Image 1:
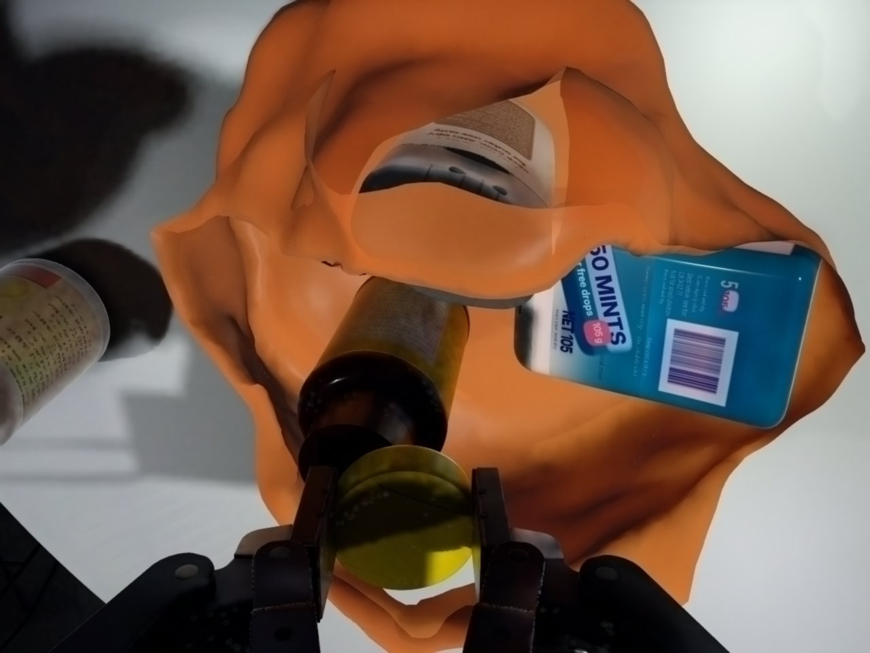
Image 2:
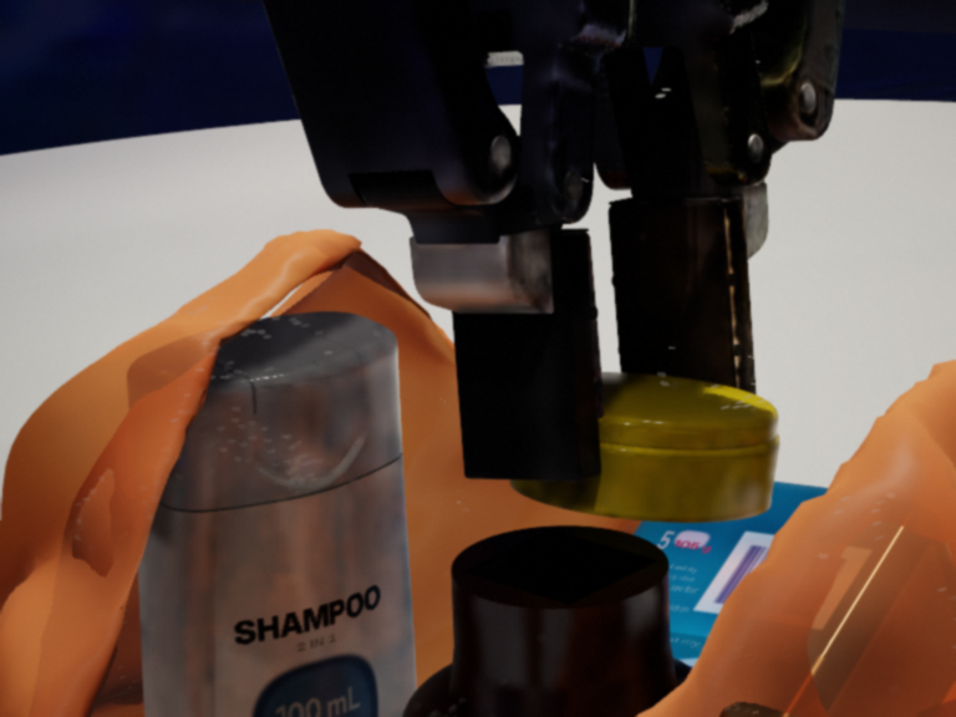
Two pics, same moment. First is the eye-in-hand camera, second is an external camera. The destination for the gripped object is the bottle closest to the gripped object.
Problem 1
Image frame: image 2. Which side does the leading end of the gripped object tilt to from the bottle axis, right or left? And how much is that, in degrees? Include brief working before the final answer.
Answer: Leading end at (640, 492)
10 mm back along its center line: (645, 428)
If it were straight, that would be at (639, 430)
The difference has a component of 7.0 px right
At about 6.59 px/mm, that's 7.0 / 6.59 = 1.1 mm
Its back end leans asin(1.1 / 10) = 6° that way, so its leading end points left
Final answer: 6 degrees left

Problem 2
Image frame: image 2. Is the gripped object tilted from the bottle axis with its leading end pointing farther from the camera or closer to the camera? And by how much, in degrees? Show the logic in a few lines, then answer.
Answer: If it were straight, the gripped object would be seen about 69° from end-on
It's seen about 78° from end-on
Its back end leans 78 - 69 = 9° farther from the camera, so its leading end points closer to the camera
Final answer: 9 degrees closer

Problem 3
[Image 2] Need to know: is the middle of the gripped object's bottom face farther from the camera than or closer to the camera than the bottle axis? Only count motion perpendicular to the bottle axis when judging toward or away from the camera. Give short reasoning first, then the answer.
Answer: Image 2: leading end at (640, 492), bottle at (559, 566)
Image 1: leading end at (403, 501), bottle at (351, 470)
Let g be the gap along the axis, d the offset away from image 2's camera, and s the offset to the right in image 2
s ≈ 12.4 mm
In image 2 it looks 10.9 mm out along the axis: 0.92 g + 0.38 d = 10.9
In image 1 it looks 3.0 mm out along the axis: 0.65 g - 0.6 d + 0.46 s = 3.0
Solving: g = 6.9 mm, d = 12.0 mm
Final answer: Farther
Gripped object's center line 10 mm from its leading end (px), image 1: (404, 526)
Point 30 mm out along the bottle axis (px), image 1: (323, 542)
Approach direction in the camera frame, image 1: [0.14, -0.45, 0.88]
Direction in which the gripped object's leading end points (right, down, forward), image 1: [-0.05, -0.46, 0.89]
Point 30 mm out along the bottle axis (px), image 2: (554, 378)
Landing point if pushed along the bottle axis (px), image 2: (641, 534)
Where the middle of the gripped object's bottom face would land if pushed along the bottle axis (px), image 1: (407, 486)
